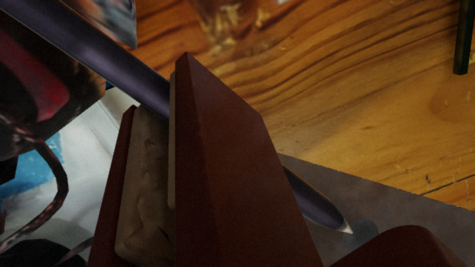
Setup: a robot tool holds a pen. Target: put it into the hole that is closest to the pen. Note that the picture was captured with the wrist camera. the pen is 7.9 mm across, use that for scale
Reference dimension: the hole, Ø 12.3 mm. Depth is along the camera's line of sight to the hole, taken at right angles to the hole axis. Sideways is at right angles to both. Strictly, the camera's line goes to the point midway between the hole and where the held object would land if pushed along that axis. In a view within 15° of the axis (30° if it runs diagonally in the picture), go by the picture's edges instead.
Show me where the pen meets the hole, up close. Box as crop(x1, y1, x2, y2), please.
crop(300, 137, 430, 267)
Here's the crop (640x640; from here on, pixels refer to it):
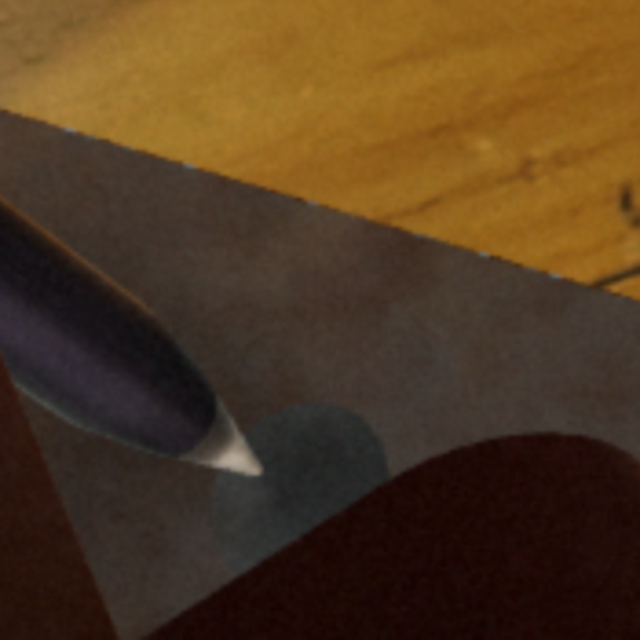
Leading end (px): (256, 469)
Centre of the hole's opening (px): (296, 494)
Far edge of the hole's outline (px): (234, 444)
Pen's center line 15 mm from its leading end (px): (119, 372)
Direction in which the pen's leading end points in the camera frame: [0.68, 0.50, 0.54]
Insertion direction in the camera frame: [0.68, 0.55, 0.48]
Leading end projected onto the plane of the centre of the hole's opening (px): (274, 484)
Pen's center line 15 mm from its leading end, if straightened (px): (115, 356)
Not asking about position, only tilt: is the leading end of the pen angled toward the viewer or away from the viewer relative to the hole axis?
Away
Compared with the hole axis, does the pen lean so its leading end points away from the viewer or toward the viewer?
Away
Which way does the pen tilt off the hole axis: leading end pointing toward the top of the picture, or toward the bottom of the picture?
Up
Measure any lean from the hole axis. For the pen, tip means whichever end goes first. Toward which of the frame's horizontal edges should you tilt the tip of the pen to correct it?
Toward the bottom edge
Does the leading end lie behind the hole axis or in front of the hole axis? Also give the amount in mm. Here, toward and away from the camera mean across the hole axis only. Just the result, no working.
Behind, 1.8 mm
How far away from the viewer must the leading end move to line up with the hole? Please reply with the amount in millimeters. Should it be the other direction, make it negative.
-1.8
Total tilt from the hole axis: 4 degrees
